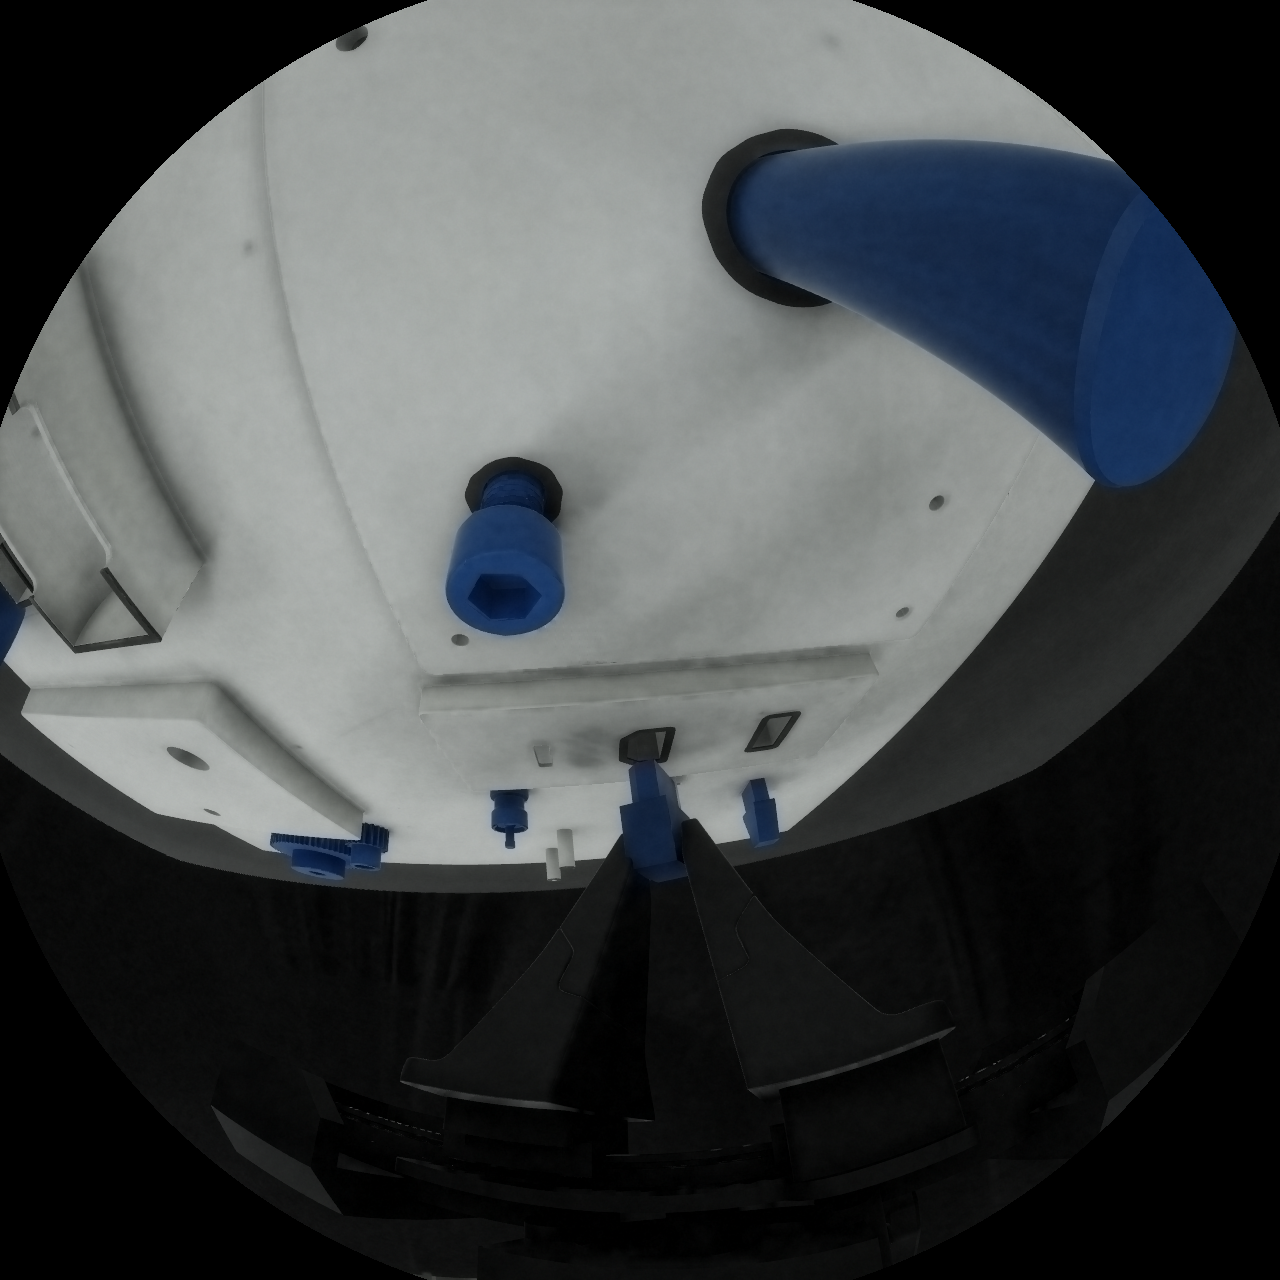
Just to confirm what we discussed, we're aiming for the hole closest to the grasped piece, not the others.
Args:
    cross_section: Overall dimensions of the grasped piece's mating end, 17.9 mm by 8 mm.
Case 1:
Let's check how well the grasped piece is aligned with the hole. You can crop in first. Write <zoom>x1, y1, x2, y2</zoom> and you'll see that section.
<zoom>570, 670, 780, 880</zoom>
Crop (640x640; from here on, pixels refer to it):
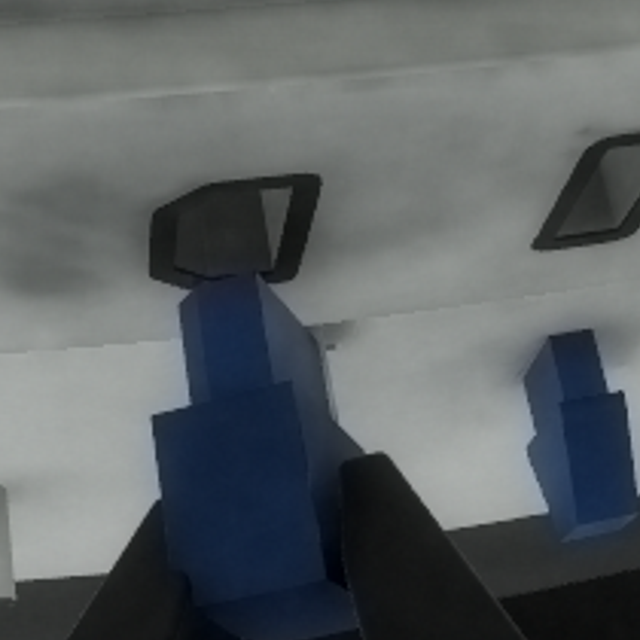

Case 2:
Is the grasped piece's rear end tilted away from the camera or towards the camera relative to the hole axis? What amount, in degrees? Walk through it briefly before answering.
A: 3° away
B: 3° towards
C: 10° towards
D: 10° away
Leading end at (246, 318)
20 mm back along its center line: (280, 533)
If it were straight, that would be at (280, 536)
The difference has a component of 2.6 px towards the camera
At about 2.5 px/mm, that's 2.6 / 2.5 = 1.0 mm
Its rear end leans asin(1.0 / 20) = 3° that way, so its leading end points away from the camera
Final answer: B

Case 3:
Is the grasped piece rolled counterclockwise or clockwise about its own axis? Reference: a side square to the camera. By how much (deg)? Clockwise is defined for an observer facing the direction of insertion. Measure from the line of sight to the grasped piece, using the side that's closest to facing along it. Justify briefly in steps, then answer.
Across its leading end, its midline runs from (204, 329) to (288, 306)
Square to the camera, that would run from (201, 325) to (290, 311)
So it's rolled about 16° counterclockwise
Final answer: 16° counterclockwise

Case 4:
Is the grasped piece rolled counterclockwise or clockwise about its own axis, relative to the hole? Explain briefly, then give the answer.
Across its leading end, its midline runs from (204, 329) to (288, 306)
Matched to the hole, that would run from (201, 323) to (290, 313)
So it's rolled about 22° counterclockwise
Final answer: Counterclockwise

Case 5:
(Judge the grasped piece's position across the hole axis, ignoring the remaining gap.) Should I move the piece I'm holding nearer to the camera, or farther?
I should move it nearer.

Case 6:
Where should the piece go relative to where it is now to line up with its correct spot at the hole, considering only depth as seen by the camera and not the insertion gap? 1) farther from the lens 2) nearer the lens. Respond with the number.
2

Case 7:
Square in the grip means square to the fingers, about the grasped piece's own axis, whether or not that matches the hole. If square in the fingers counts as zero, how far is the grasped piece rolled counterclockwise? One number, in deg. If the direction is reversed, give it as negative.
7

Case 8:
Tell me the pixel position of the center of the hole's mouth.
(230, 239)

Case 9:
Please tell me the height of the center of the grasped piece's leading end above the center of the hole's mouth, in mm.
7.1

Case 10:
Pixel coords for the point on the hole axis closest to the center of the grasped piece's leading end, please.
(241, 312)

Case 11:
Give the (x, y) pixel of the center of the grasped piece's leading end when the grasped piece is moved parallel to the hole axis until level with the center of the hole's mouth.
(234, 246)
